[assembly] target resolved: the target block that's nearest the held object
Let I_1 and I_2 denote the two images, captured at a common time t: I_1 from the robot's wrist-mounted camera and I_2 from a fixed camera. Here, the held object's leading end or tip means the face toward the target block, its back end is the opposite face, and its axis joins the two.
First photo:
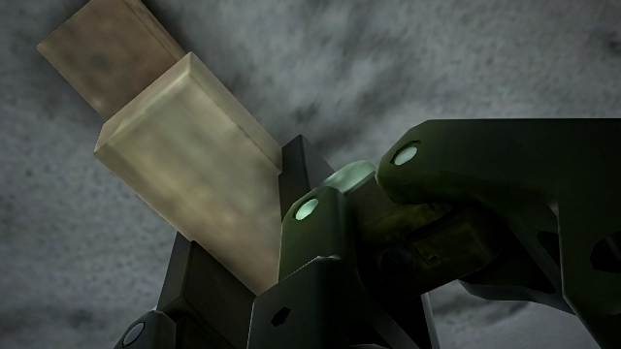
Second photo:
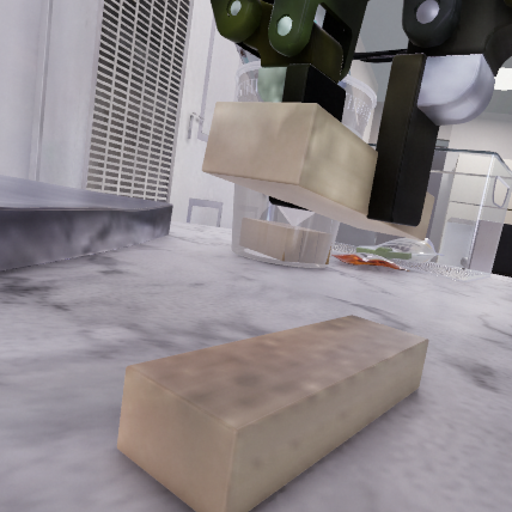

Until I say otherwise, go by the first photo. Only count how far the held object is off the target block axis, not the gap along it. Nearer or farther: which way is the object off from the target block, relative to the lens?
Farther

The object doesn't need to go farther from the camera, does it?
No, it doesn't.

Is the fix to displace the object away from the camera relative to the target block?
No

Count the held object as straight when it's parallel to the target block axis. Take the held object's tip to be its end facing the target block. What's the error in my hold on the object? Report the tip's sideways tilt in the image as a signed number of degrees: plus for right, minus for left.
-4°

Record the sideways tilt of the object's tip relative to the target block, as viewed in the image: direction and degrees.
Left, 4°

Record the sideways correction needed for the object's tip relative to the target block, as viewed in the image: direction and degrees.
Right, 4°

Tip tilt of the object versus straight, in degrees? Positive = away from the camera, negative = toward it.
-4°

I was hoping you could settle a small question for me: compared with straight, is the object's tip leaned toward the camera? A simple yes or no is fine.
Yes

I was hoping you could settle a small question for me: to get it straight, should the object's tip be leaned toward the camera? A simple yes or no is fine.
No

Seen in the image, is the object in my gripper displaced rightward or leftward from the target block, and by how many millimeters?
Rightward, 24.0 mm

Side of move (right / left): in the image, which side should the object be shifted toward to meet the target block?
Left

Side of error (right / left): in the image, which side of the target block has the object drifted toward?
Right
